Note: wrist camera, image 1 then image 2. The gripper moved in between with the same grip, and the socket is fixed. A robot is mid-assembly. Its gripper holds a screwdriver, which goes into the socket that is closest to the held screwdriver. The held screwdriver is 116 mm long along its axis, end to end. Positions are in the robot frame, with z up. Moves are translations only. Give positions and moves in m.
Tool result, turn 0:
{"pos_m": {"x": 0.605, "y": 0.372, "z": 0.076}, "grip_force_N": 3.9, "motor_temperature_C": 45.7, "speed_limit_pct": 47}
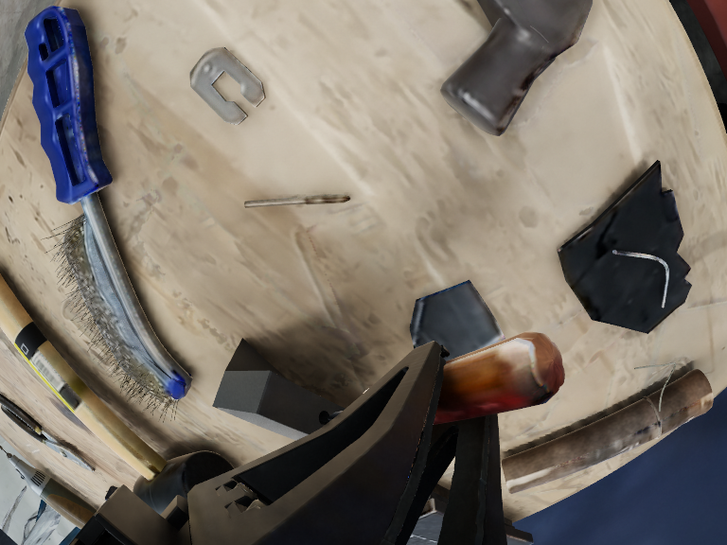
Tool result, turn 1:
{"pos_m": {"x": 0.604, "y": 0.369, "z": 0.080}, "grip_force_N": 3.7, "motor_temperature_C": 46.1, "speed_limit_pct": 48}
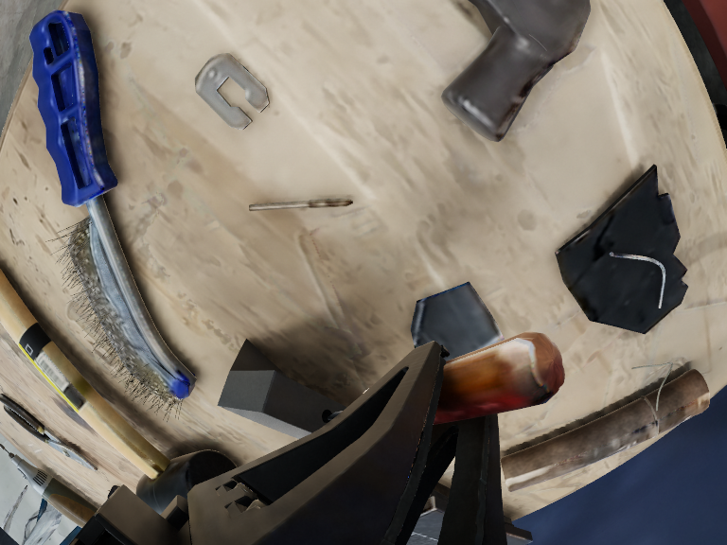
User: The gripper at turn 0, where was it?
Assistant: {"x": 0.605, "y": 0.372, "z": 0.076}
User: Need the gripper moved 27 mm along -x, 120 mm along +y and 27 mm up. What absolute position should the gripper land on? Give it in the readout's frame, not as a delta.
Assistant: {"x": 0.577, "y": 0.489, "z": 0.107}
